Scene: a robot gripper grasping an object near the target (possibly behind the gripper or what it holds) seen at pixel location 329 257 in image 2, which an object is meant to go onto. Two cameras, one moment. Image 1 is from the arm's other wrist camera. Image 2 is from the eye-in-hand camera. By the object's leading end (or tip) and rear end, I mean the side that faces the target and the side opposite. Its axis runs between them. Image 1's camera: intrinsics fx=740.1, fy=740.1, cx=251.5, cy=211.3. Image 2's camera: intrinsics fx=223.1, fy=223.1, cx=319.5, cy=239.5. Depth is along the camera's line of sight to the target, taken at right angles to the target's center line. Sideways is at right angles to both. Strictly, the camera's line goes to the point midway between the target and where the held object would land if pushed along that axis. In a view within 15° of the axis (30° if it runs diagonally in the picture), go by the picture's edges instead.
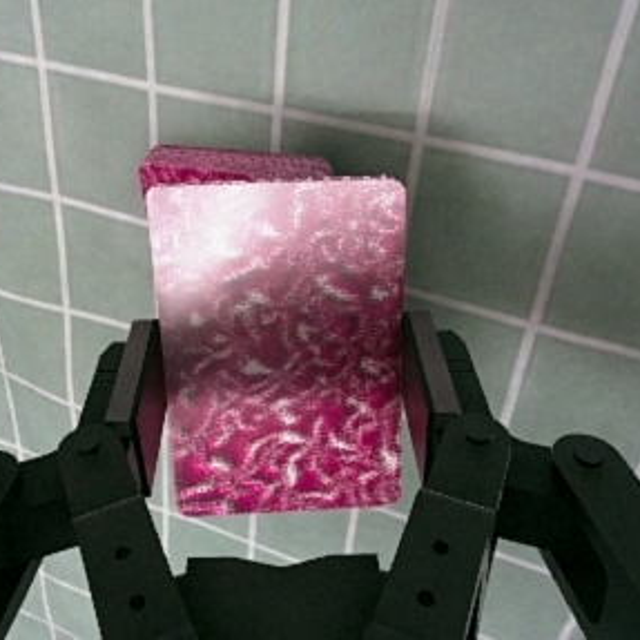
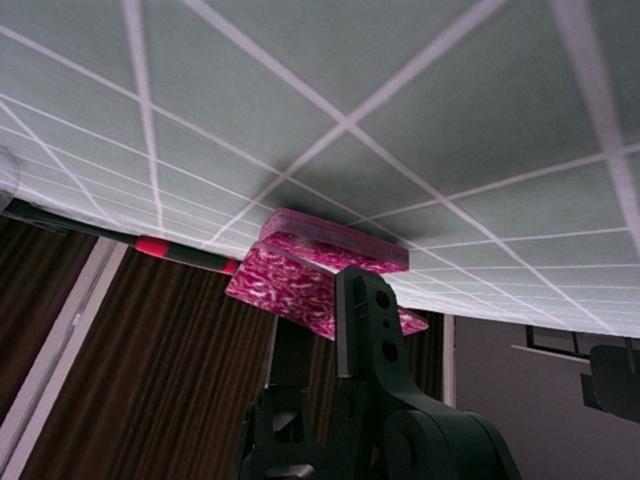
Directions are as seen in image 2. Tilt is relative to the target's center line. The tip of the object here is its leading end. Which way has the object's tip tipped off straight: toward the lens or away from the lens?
Away from the lens, by 24°.
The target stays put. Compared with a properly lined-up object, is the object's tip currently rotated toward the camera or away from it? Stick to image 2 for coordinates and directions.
The tip is rotated 24° away from the camera.
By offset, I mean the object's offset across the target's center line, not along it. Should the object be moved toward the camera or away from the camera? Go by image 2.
away from the camera
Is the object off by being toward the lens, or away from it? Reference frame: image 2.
Toward the lens, 27.9 mm.
